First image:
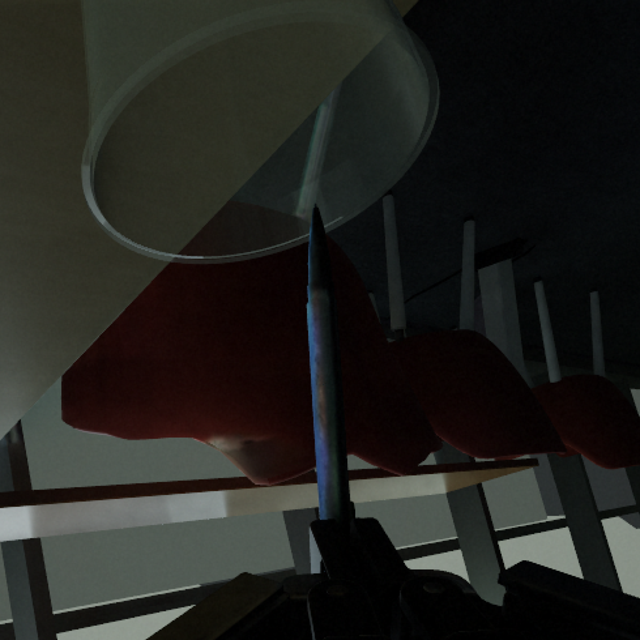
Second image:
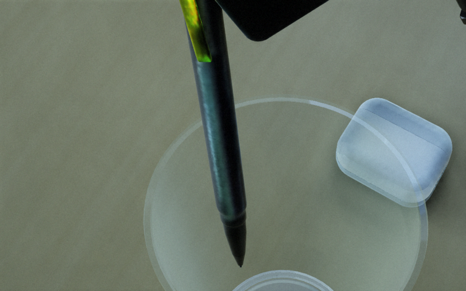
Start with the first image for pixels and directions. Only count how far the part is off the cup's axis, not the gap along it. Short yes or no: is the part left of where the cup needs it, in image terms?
No
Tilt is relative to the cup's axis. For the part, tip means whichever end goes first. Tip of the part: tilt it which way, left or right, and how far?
9.8° to the left
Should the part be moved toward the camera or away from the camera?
toward the camera
